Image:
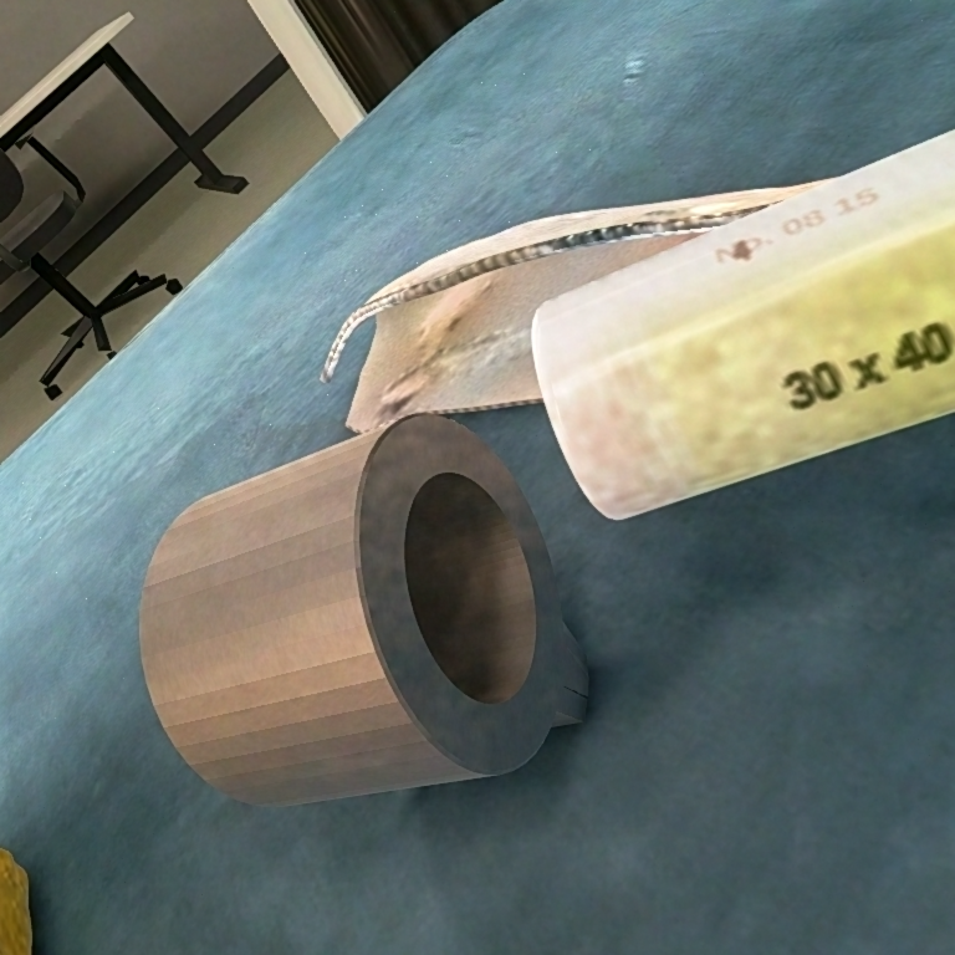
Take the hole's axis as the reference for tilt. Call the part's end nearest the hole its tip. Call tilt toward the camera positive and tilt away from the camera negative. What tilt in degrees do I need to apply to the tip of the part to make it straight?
-9°

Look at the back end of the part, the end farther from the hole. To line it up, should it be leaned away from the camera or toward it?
Toward it

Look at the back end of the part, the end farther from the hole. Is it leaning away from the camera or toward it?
Away

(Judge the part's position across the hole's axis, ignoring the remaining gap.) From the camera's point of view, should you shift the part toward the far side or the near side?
The far side

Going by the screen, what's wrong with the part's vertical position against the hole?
It's high

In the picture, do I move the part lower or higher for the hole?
Move it lower in the picture.

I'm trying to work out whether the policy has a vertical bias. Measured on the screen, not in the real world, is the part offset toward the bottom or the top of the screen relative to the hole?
Top
